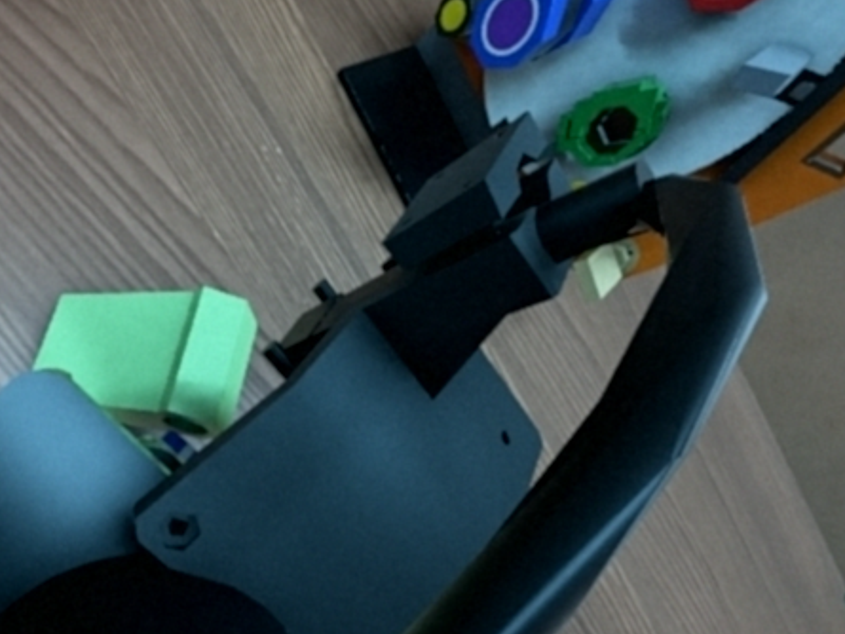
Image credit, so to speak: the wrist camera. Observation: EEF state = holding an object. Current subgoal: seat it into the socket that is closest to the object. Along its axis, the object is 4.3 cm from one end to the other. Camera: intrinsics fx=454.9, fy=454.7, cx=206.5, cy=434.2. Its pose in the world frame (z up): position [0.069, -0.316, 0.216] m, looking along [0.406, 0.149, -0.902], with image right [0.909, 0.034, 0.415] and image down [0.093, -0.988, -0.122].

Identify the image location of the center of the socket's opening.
(185, 426)
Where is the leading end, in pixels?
(186, 444)
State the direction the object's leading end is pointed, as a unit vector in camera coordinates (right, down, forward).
[0.65, -0.74, 0.17]
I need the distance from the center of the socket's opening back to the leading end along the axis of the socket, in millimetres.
5.4 mm
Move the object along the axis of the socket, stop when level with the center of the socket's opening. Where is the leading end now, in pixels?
(190, 431)
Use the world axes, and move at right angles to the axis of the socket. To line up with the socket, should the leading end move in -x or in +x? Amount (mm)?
-x, 3.8 mm
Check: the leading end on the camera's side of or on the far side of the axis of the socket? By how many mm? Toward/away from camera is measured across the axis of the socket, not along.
Can't tell exactly from this view: probably between 4.0 mm to the camera's side and 9.0 mm to the far side. A closer look or another angle would help.
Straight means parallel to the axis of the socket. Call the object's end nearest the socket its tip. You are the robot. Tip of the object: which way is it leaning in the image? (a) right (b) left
a
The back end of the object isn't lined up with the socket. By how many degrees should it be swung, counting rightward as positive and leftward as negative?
+26°
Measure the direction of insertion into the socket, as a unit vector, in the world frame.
[0.24, 0.97, 0.00]
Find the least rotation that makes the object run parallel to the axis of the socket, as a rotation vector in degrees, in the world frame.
[-12, 3, 23]
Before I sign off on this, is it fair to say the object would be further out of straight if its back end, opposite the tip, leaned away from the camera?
Yes
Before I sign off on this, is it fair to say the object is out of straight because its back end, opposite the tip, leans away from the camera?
Yes
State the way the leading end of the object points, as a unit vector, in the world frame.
[0.59, 0.78, 0.21]
